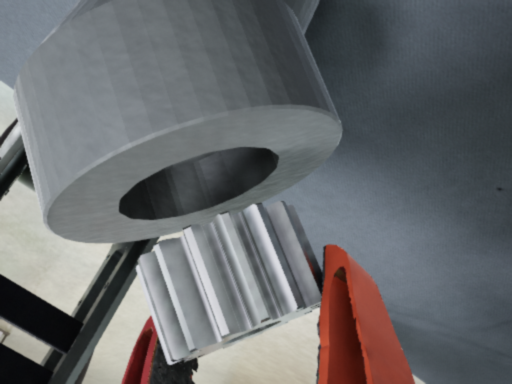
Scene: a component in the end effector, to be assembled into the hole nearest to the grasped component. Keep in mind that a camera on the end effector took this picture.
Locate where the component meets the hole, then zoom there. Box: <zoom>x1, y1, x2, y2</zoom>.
<zoom>50, 84, 350, 384</zoom>
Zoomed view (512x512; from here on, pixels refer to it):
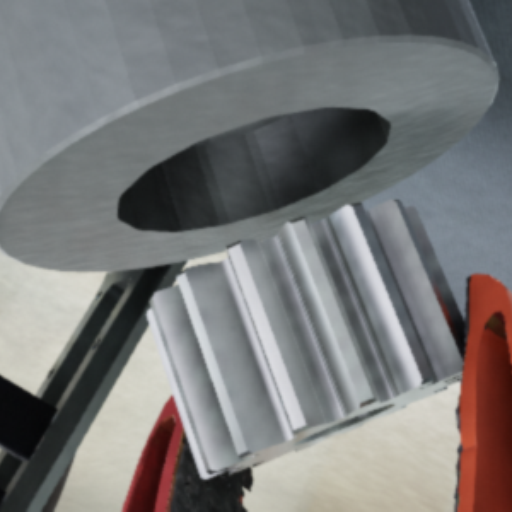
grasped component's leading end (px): [283, 261]
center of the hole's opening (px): [257, 174]
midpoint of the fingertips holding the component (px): [334, 322]
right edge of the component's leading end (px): [415, 211]
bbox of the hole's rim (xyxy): [117, 108, 389, 231]
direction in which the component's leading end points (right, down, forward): [-0.36, -0.89, 0.27]
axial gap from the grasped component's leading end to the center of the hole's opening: 1.41 cm
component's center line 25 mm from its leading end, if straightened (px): [338, 425]
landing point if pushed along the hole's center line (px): [254, 175]

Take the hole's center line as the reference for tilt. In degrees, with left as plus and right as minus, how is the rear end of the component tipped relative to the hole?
-2°
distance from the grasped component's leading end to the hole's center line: 0.04 cm
